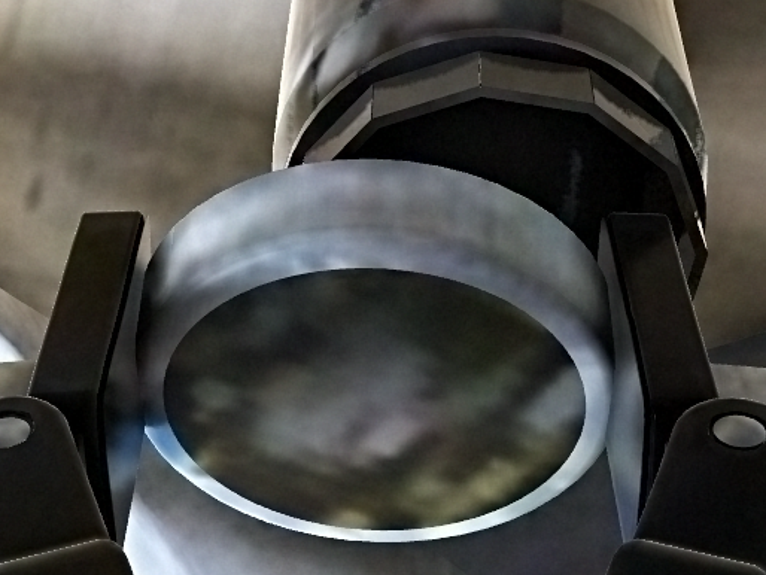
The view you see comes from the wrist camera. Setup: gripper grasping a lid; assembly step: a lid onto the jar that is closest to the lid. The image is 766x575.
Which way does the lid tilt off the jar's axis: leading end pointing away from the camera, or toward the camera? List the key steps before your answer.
Leading end at [375, 324]
10 mm back along its center line: [372, 395]
If it were straight, that would be at [373, 381]
The difference has a component of 15.2 px away from the camera
At about 7.09 px/mm, that's 15.2 / 7.09 = 2.1 mm
Its back end leans asin(2.1 / 10) = 12° that way, so its leading end points toward the camera
Final answer: Toward
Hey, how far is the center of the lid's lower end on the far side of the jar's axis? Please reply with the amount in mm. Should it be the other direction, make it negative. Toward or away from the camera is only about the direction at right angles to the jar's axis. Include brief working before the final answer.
Leading end at [375, 324], jar at [494, 268]
Gap along the axis ≈ 6.4 mm
Pushed straight on, it lands at [377, 290]
Its miss has a component of 23.0 px away from the camera
Scale that way ≈ 6.94 px/mm
Offset = 23.0 / 6.94 = 3.3 mm
Final answer: 3.3
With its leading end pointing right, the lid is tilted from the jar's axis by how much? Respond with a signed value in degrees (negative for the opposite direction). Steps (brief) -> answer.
Leading end at [375, 324]
10 mm back along its center line: [372, 395]
If it were straight, that would be at [373, 381]
The difference has a component of 0.9 px left
At about 9.12 px/mm, that's 0.9 / 9.12 = 0.1 mm
Its back end leans asin(0.1 / 10) = 1° that way, so its leading end points right
Final answer: 1
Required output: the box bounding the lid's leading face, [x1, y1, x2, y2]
[139, 154, 614, 466]
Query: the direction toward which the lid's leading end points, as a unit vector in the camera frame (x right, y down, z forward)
[0.04, -0.69, 0.72]
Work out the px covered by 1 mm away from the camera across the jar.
7.0
